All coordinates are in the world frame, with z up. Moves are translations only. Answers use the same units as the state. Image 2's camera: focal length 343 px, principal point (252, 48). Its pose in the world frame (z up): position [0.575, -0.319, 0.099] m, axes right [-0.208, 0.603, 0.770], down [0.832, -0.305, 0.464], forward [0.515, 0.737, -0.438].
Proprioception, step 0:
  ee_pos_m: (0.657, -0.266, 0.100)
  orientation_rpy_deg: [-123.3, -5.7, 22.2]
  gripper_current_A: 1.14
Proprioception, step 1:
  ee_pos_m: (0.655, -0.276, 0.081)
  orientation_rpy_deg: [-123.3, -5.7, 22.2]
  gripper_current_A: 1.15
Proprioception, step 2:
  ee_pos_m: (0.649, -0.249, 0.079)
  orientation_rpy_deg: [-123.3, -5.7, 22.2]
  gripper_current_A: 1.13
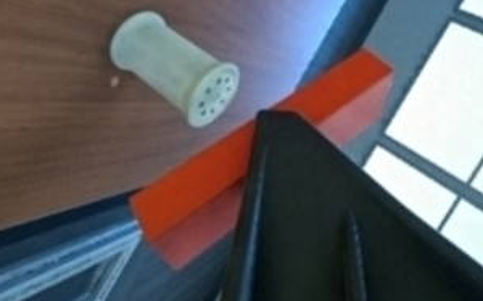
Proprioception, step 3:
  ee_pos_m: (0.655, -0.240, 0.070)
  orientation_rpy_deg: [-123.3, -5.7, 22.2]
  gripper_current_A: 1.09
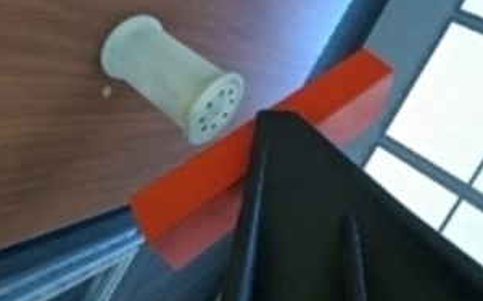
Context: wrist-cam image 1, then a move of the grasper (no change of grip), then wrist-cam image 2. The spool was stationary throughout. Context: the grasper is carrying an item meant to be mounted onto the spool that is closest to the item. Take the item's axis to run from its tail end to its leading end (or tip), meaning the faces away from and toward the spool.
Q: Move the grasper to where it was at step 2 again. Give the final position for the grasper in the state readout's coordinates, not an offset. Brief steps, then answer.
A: Now at (0.655, -0.240, 0.070)
Move by (-0.006, -0.009, 0.009)
x: 0.655 - 0.006 = 0.649
y: -0.240 - 0.009 = -0.249
z: 0.070 + 0.009 = 0.079
=> (0.649, -0.249, 0.079)
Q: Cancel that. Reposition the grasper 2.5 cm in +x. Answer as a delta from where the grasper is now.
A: (0.025, 0.000, 0.000)
